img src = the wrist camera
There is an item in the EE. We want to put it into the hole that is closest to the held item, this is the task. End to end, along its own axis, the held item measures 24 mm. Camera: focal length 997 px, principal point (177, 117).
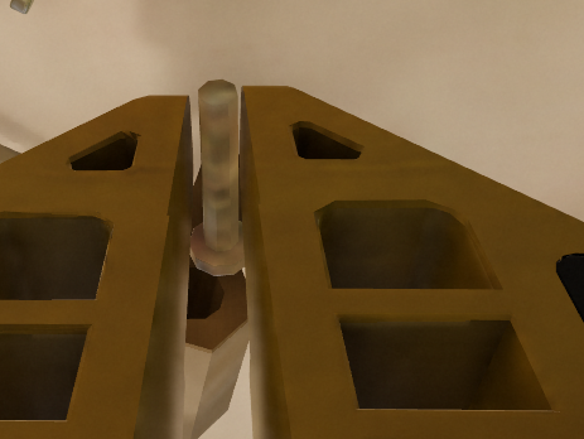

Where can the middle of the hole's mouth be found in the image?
(193, 292)
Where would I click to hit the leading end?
(221, 252)
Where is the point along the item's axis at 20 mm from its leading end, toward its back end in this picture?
(218, 116)
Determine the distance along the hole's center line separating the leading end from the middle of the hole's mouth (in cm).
1.7 cm
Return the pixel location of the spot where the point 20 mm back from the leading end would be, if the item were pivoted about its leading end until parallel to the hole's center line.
(248, 133)
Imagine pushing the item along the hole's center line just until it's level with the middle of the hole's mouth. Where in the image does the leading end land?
(203, 331)
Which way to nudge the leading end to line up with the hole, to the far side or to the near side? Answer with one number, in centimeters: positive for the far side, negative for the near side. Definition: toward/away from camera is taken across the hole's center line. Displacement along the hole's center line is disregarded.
0.5
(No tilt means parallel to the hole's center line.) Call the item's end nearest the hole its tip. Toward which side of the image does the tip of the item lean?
Right
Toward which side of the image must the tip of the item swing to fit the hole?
Left
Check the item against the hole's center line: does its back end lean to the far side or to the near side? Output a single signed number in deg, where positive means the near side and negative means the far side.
-5
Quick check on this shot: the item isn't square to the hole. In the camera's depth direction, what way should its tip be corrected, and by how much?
Away from the camera, 5°
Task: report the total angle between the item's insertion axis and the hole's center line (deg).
10°
